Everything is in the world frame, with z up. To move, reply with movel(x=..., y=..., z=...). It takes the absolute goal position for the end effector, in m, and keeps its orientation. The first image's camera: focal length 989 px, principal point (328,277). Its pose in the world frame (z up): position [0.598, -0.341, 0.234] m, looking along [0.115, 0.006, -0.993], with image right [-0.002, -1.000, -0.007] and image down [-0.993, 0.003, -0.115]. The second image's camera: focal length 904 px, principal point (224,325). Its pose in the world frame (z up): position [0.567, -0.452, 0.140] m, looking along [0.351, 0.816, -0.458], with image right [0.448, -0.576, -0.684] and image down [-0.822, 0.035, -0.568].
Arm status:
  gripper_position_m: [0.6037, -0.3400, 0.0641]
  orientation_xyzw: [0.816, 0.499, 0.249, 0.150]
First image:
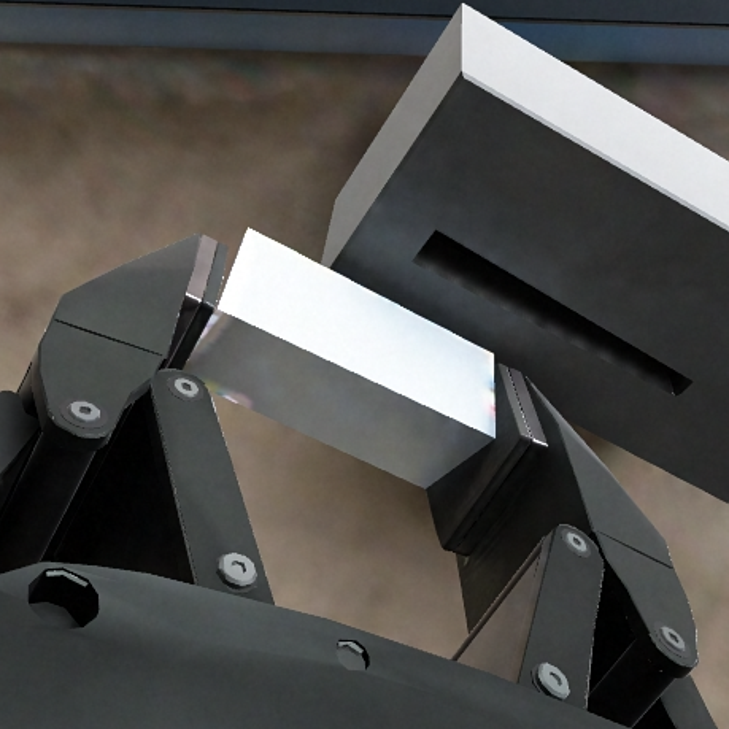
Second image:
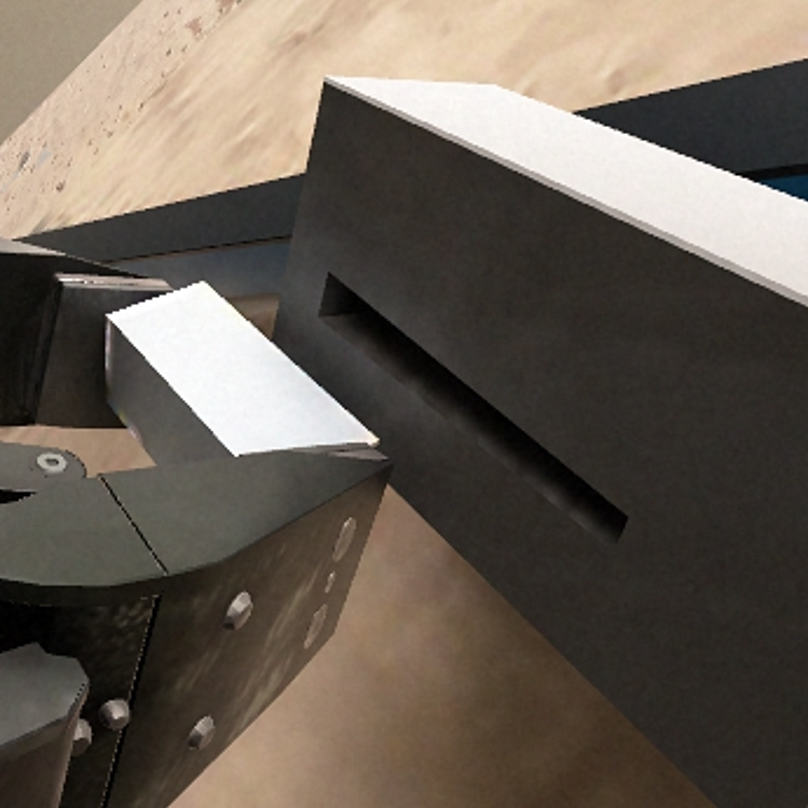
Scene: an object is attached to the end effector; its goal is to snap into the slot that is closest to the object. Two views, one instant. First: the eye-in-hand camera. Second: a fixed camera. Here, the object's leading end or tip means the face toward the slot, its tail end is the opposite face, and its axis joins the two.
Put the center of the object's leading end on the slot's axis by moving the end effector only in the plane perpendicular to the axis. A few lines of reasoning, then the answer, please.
Now at [0.6037, -0.3400, 0.0641]
Move by [-0.0056, -0.0312, -0.0002]
x: 0.6037 - 0.0056 = 0.5981
y: -0.3400 - 0.0312 = -0.3712
z: 0.0641 - 0.0002 = 0.0639
=> movel(x=0.5981, y=-0.3712, z=0.0639)

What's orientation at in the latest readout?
[0.816, 0.499, 0.249, 0.150]
